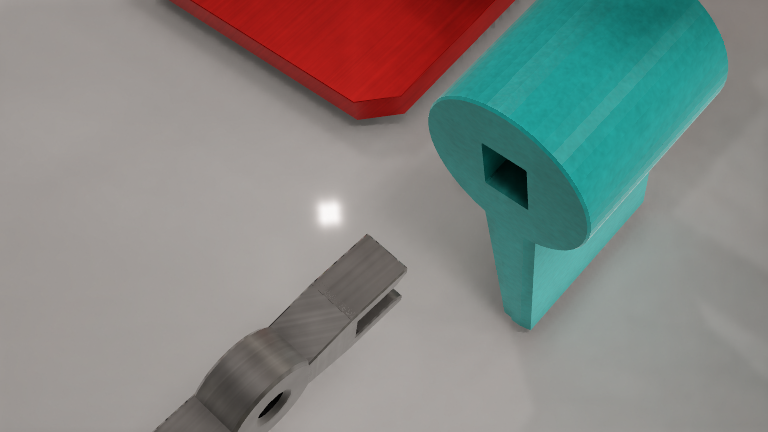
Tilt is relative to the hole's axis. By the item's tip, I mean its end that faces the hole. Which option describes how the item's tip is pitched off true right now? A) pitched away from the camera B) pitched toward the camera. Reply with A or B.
A
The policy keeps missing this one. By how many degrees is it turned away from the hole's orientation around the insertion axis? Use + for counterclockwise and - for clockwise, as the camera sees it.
-10°
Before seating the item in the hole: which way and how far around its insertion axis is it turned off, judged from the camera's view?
clockwise 10°
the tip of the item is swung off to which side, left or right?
right
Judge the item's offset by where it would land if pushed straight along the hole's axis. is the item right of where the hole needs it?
no
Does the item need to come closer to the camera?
No.
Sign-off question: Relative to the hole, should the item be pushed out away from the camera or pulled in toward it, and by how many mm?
Out away from the camera, 7 mm
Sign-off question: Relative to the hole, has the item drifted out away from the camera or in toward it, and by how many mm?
In toward the camera, 7 mm
